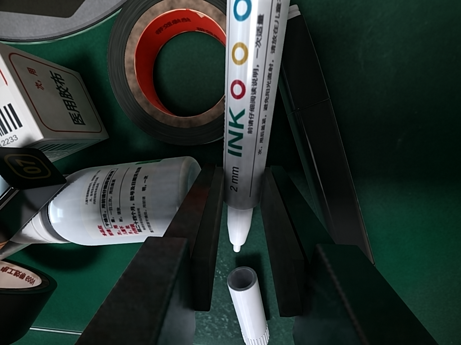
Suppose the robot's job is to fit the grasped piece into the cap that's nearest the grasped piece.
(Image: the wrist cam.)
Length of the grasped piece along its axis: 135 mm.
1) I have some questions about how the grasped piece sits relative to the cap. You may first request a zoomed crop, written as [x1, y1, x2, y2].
[170, 180, 300, 310]
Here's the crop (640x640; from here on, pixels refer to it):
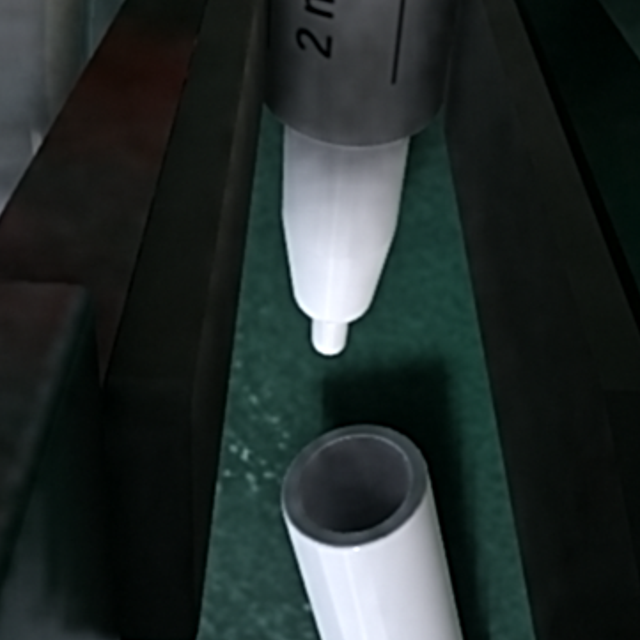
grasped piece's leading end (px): [328, 347]
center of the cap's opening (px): [353, 481]
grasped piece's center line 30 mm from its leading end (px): [348, 108]
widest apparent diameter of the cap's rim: 114 px
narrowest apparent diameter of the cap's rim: 92 px
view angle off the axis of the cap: 44°
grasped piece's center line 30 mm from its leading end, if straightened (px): [259, 72]
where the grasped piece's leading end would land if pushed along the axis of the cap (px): [355, 455]
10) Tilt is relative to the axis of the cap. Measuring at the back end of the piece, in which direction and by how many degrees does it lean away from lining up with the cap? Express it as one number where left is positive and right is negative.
-12°
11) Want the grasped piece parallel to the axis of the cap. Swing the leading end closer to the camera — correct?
yes
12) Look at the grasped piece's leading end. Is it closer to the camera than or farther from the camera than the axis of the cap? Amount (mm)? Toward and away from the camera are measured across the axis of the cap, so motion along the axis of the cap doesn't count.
farther, 3.1 mm
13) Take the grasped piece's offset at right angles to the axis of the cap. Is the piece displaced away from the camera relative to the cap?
Yes
